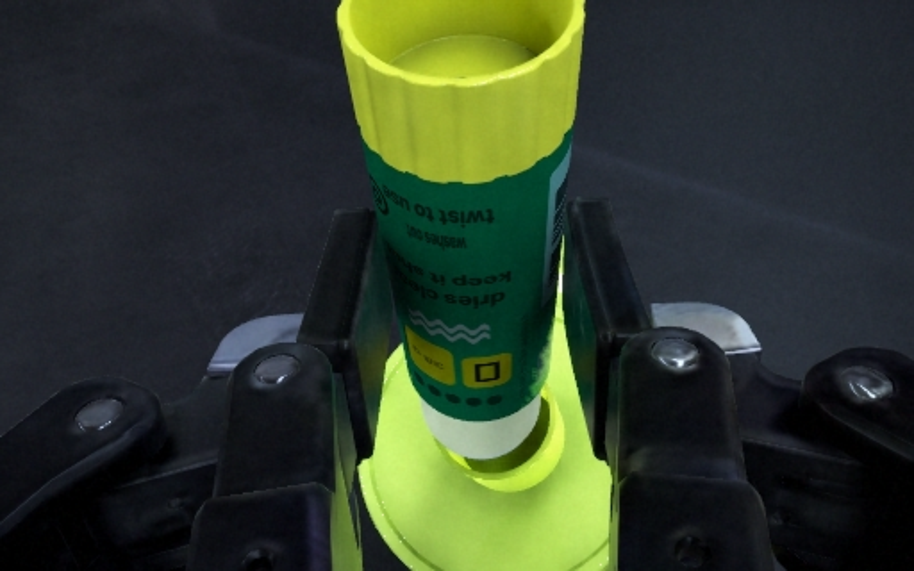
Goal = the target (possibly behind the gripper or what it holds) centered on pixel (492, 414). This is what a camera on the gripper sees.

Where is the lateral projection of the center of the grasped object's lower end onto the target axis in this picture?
(487, 409)

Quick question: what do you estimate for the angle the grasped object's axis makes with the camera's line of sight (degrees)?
26°

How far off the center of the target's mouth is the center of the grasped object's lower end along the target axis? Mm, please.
Unclear when looking along the axis: roughly 1 to 21 mm. A side view would settle it.

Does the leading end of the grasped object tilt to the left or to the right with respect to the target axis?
left

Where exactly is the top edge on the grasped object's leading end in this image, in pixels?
(481, 364)

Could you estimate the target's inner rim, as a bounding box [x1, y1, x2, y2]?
[435, 359, 549, 473]

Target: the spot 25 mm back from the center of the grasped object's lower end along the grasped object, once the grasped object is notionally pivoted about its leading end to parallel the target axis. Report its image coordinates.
(459, 386)

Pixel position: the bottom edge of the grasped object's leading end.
(481, 460)

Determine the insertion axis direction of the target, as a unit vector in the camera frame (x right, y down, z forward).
[0.21, 0.34, 0.92]

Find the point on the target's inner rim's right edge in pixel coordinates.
(550, 412)

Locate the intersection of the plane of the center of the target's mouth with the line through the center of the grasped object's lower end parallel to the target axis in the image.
(485, 415)

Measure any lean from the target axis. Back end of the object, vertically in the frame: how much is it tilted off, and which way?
15°, up

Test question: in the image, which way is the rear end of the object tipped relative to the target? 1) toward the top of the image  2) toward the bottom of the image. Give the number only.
1

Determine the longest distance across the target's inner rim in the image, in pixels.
116 px

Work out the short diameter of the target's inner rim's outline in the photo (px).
111 px
